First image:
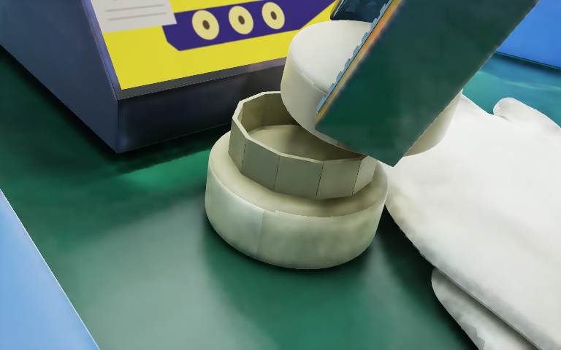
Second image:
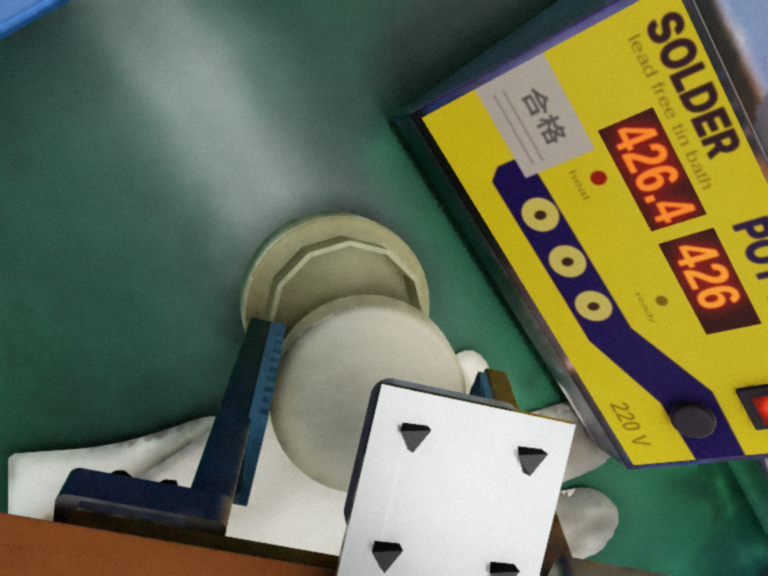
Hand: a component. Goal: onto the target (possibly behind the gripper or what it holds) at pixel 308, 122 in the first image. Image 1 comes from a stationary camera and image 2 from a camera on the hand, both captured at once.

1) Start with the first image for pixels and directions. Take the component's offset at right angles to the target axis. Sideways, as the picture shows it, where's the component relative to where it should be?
Too far right
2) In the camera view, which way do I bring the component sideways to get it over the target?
To the left
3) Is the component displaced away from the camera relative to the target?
Yes
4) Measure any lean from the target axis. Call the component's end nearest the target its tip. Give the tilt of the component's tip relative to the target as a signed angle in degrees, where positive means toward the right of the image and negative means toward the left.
-3°
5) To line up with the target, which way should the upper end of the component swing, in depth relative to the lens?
Away from the lens
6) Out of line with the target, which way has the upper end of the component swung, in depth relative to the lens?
Toward the lens
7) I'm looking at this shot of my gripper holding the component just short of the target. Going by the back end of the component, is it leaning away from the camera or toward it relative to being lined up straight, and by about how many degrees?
Toward the camera, 8°
